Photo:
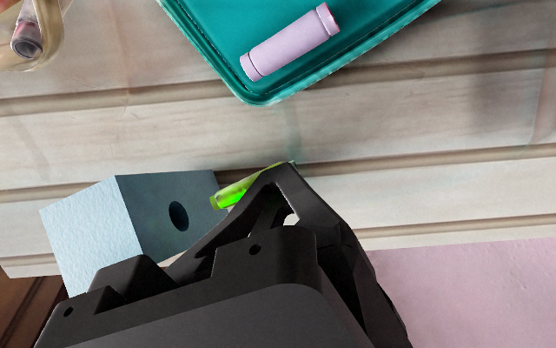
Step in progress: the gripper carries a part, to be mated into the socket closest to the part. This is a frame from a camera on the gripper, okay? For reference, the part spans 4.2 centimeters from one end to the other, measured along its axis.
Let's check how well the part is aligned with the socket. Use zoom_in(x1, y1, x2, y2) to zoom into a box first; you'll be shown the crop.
zoom_in(130, 160, 260, 290)
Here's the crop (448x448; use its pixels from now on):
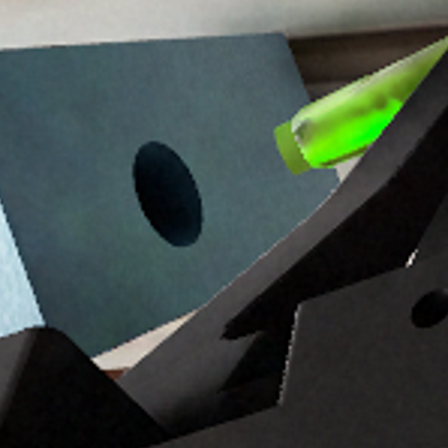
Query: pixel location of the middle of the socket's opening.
(169, 194)
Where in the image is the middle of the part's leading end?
(285, 151)
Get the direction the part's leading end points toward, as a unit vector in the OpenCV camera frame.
[-0.92, 0.39, 0.09]
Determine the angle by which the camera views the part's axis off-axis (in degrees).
75
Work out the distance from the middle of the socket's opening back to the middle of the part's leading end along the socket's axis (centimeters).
1.48
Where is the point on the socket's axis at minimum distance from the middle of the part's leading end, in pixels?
(264, 155)
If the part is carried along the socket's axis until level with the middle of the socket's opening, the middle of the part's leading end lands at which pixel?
(192, 189)
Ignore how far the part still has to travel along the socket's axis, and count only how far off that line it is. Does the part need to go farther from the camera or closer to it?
Closer to the camera, by 6.3 mm.
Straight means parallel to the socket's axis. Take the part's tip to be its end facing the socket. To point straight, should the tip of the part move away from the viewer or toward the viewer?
away
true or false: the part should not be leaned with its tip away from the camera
false
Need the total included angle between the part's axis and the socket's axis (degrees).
10
